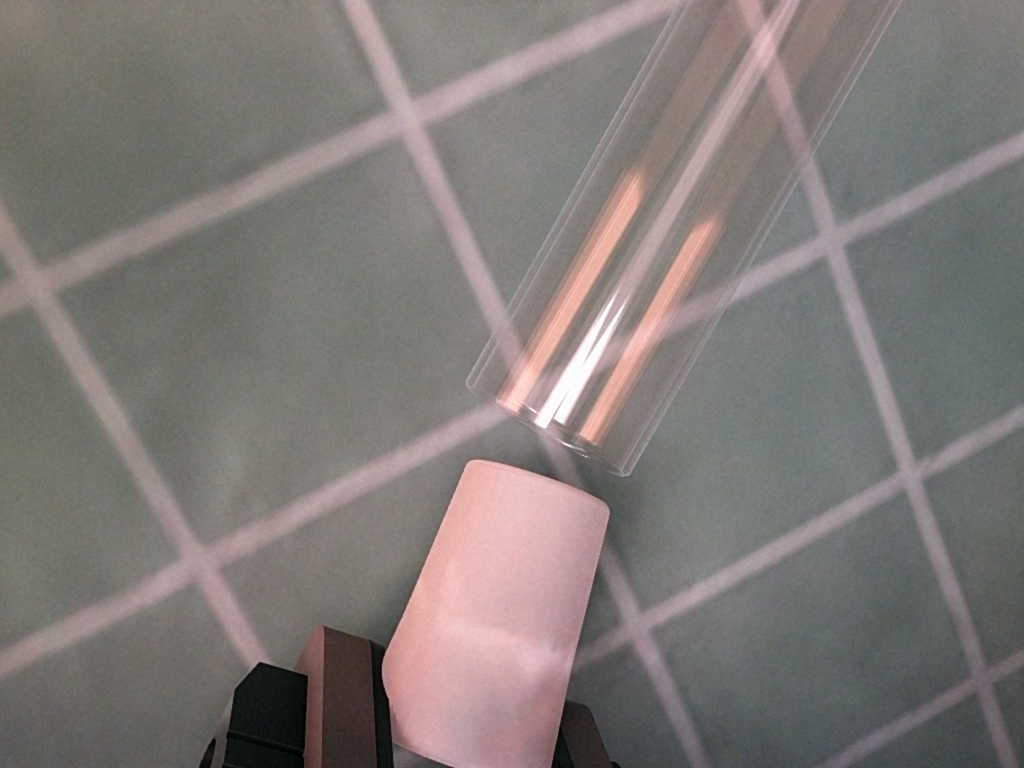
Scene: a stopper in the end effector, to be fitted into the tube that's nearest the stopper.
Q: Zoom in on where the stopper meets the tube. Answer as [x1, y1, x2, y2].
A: [270, 258, 780, 768]
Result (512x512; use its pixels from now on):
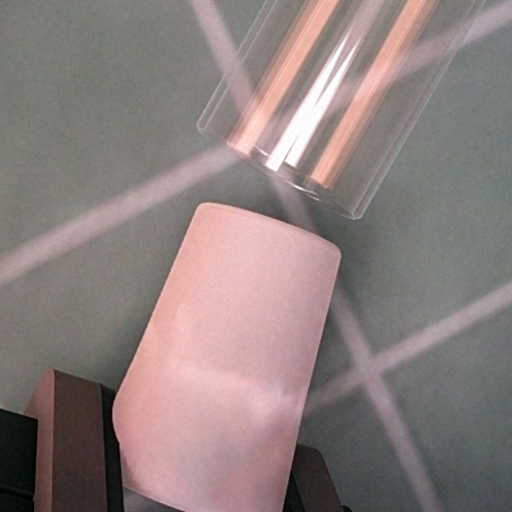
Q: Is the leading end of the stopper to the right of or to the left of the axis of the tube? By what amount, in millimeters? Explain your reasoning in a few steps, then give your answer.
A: Leading end at (270, 225), tube at (277, 172)
Gap along the axis ≈ 5.2 mm
Pushed straight in, it lands at (295, 182)
Its miss has a component of 20.9 px to the right
Scale that way ≈ 9.55 px/mm
Offset = 20.9 / 9.55 = 2.2 mm
So: 2.2 mm right
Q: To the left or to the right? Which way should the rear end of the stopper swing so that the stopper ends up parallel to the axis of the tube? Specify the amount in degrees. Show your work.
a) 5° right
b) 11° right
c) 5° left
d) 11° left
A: Leading end at (270, 225)
20 mm back along its center line: (208, 413)
If it were straight, that would be at (178, 388)
The difference has a component of 37.4 px to the right
At about 9.7 px/mm, that's 37.4 / 9.7 = 3.9 mm
Its rear end leans asin(3.9 / 20) = 11° that way, so its leading end points to the left
So: d
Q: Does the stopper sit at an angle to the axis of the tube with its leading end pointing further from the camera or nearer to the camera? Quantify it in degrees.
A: 14° further
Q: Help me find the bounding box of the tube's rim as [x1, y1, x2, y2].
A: [202, 130, 352, 216]
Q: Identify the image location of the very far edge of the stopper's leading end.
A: (269, 233)
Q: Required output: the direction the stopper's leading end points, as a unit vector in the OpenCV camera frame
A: [0.32, -0.93, 0.20]
